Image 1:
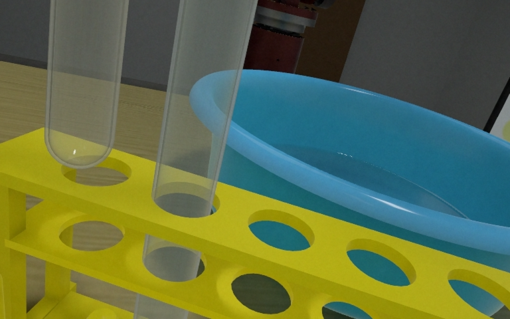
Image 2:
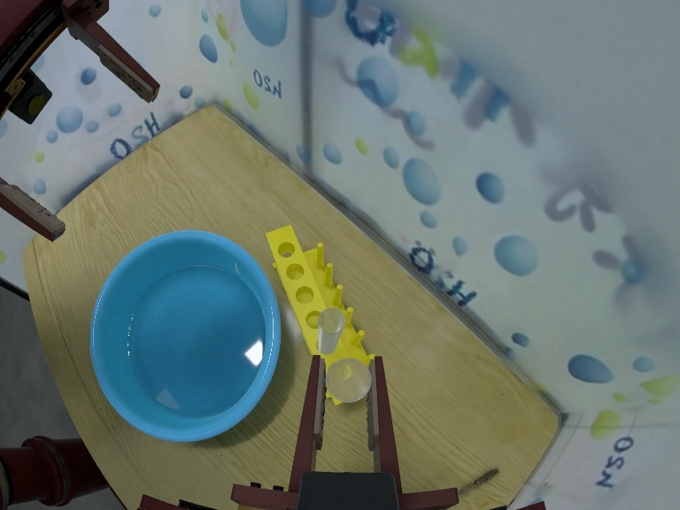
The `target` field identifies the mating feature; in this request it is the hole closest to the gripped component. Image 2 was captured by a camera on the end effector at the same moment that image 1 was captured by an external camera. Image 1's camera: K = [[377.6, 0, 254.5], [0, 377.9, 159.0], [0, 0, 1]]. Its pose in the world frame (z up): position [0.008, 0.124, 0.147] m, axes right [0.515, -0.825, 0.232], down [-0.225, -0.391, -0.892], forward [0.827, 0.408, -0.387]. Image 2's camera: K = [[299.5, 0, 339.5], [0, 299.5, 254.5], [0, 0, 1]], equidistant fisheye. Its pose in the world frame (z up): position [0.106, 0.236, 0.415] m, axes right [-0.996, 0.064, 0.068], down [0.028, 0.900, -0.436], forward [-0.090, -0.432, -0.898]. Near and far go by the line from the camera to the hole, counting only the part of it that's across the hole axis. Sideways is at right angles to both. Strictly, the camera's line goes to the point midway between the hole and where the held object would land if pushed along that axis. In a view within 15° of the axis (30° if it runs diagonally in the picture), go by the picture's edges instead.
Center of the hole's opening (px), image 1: (97, 169)
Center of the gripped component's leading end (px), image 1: (78, 166)
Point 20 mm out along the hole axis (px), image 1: (102, 113)
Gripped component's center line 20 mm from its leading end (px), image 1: (83, 104)
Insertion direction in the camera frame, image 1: [-0.23, 0.89, 0.39]
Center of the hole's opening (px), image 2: (337, 371)
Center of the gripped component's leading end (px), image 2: (344, 371)
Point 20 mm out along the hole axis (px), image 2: (339, 370)
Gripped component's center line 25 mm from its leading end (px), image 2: (344, 372)
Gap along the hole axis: 2.4 mm
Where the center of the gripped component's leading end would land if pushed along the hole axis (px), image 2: (343, 371)
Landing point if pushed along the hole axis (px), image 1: (77, 173)
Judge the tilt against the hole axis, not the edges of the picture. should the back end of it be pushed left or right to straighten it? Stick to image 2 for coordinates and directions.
right
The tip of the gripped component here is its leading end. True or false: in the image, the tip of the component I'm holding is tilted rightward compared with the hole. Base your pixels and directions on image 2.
True
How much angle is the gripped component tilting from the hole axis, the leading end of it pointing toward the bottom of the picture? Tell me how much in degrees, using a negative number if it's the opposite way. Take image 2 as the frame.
-5
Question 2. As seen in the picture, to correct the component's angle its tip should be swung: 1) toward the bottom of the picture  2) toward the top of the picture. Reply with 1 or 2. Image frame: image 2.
1
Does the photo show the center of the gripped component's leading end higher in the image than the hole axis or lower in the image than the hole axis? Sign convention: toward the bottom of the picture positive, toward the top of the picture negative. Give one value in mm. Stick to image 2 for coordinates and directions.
0.6
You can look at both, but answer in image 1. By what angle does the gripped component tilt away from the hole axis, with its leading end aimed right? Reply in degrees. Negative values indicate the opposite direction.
-1
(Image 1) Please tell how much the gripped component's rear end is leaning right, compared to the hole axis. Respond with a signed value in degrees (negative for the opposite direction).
1
